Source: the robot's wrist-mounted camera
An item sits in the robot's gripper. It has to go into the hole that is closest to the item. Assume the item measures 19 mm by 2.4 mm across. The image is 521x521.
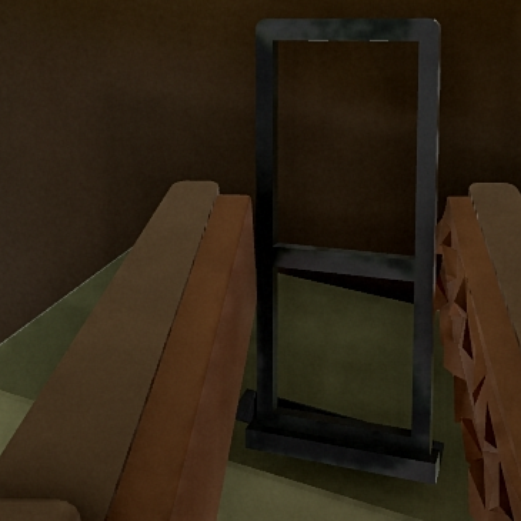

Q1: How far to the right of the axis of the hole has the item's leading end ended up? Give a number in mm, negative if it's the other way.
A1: 1
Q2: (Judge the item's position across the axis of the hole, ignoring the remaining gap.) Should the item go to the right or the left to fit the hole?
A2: It should go to the left.
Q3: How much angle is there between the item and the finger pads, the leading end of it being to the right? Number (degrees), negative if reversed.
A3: 0
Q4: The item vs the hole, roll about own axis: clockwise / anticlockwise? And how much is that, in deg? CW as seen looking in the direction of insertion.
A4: 1° clockwise
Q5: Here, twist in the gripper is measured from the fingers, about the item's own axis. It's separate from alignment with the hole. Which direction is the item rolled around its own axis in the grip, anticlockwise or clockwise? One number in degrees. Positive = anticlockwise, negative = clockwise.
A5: -16
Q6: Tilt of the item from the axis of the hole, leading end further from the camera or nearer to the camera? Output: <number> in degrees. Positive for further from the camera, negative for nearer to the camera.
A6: -9
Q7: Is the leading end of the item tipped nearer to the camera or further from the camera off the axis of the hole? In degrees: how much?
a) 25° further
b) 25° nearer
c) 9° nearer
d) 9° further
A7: c
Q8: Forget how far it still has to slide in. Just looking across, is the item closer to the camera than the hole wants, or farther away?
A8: closer
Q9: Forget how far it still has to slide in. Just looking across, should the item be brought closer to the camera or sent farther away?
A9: farther away
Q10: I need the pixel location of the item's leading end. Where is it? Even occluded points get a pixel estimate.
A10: [339, 458]
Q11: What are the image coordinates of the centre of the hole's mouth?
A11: [335, 430]
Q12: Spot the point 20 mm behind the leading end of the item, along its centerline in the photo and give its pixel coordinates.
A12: [341, 258]
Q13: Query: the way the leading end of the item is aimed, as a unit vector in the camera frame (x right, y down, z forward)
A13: [-0.01, 1.00, 0.09]
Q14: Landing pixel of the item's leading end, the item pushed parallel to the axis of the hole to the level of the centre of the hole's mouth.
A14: [335, 497]
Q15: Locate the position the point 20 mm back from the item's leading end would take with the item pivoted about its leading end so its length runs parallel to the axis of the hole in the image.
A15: [360, 273]
